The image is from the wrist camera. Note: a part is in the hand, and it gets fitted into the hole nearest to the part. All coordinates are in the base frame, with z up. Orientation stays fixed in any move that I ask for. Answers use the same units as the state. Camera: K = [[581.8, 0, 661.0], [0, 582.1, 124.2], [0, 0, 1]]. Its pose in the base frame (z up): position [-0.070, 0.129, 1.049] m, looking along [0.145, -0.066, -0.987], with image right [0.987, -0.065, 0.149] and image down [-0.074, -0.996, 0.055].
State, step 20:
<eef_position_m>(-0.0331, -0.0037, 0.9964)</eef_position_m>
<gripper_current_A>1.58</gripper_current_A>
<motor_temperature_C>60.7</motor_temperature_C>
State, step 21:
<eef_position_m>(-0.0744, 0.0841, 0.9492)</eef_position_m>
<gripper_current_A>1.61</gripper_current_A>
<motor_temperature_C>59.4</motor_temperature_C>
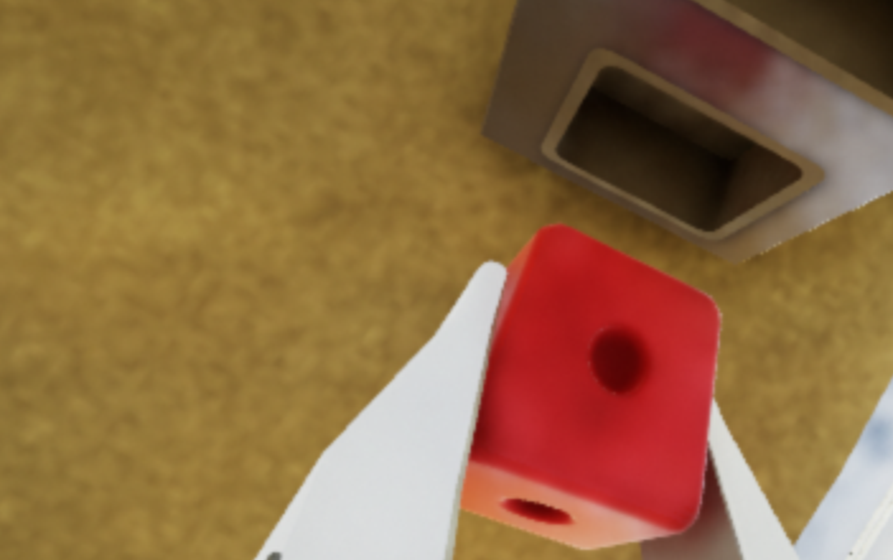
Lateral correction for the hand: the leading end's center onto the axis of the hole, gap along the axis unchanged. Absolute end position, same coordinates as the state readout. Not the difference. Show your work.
Now at (-0.0744, 0.0841, 0.9492)
Move by (0.0029, 0.0025, 0.0058)
x: -0.0744 + 0.0029 = -0.0715
y: 0.0841 + 0.0025 = 0.0866
z: 0.9492 + 0.0058 = 0.9550
Answer: (-0.0715, 0.0866, 0.9550)

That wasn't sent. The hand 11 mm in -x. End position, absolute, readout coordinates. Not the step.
(-0.0854, 0.0841, 0.9492)
